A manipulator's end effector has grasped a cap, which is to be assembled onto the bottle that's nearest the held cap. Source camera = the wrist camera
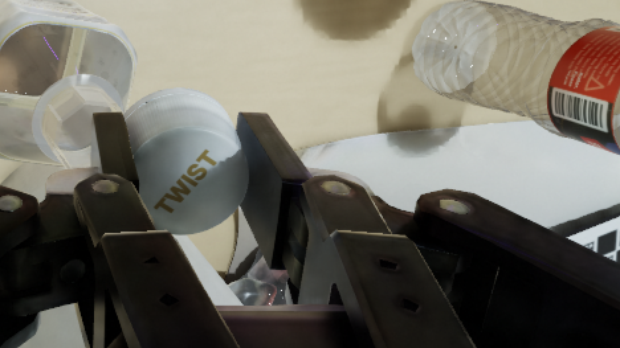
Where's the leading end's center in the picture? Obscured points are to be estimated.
[171, 143]

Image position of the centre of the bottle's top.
[93, 140]

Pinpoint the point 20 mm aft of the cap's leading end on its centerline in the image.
[186, 179]

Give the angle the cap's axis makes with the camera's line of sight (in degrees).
27 degrees

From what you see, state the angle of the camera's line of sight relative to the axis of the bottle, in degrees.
24 degrees

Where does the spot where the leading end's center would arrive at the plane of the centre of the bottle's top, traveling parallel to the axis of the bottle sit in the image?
[132, 107]

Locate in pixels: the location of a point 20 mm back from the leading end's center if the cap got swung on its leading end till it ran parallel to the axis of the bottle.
[203, 171]

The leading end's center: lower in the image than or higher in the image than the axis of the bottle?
Higher

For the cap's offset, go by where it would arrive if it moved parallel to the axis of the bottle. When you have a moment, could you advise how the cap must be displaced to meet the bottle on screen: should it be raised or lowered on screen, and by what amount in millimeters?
Lowered, 10.0 mm

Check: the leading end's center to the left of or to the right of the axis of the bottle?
Right

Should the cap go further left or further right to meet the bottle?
left

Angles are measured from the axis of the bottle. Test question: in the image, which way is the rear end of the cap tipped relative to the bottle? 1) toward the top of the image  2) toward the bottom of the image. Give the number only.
2
